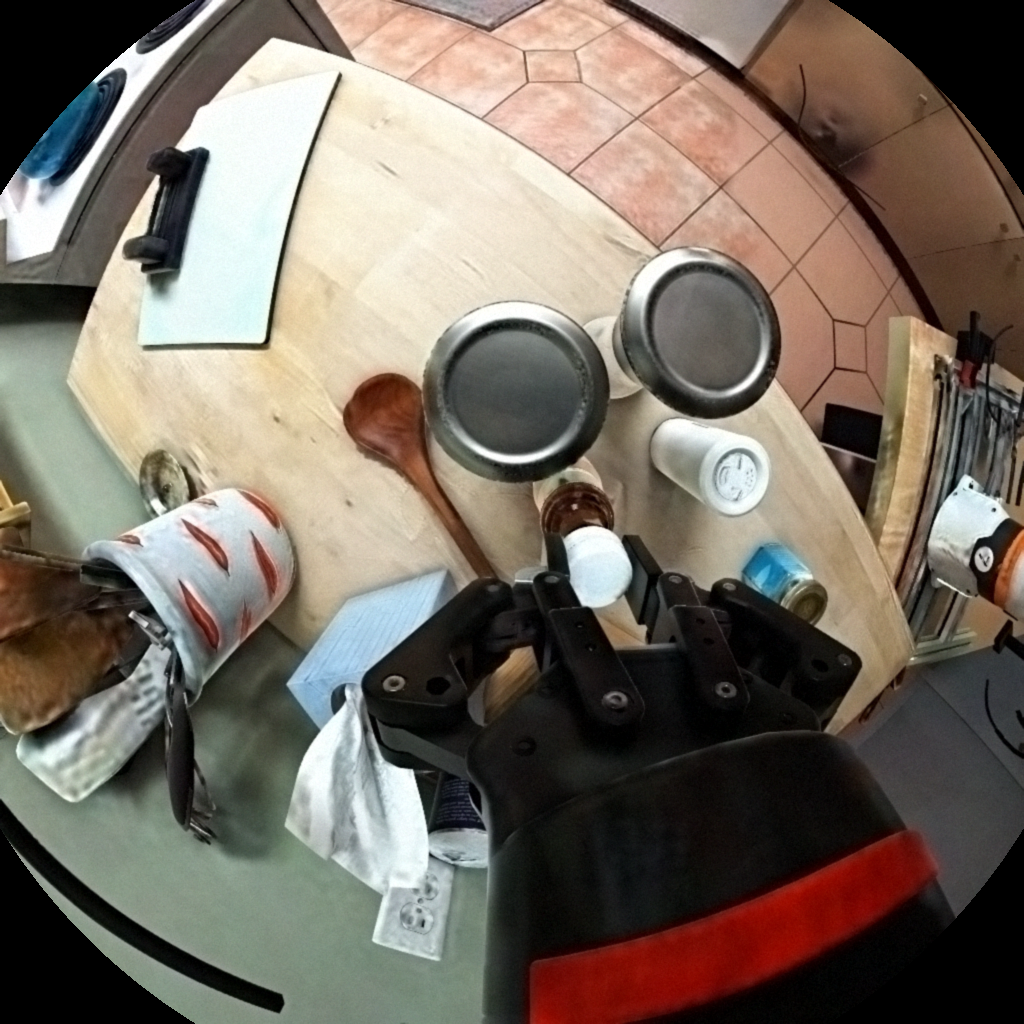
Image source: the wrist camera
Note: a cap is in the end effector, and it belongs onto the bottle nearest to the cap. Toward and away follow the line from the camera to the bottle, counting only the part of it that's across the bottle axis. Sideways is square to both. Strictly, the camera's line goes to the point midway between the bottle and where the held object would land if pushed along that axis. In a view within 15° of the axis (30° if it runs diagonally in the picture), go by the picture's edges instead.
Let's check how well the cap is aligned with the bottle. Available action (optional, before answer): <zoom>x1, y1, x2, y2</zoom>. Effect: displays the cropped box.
<zoom>530, 460, 690, 620</zoom>
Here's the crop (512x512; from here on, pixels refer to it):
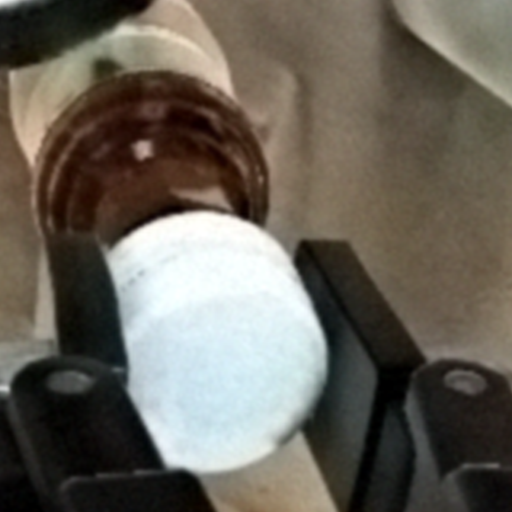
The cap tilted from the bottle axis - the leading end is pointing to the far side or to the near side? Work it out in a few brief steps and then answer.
If it were straight, the cap would be seen about 25° from end-on
It's seen about 30° from end-on
Its back end leans 30 - 25 = 5° to the far side, so its leading end points to the near side
So: near side
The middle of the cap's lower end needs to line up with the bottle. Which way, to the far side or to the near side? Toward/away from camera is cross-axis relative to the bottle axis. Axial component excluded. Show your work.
Leading end at [191, 311], bottle at [177, 269]
Gap along the axis ≈ 26.8 mm
Pushed straight on, it lands at [168, 239]
Its miss has a component of 31.6 px to the near side
Scale that way ≈ 6.03 px/mm
Offset = 31.6 / 6.03 = 5.2 mm
So: far side
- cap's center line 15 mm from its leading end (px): [211, 368]
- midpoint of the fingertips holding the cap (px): [189, 302]
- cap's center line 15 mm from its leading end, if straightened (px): [207, 360]
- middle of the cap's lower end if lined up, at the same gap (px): [202, 344]
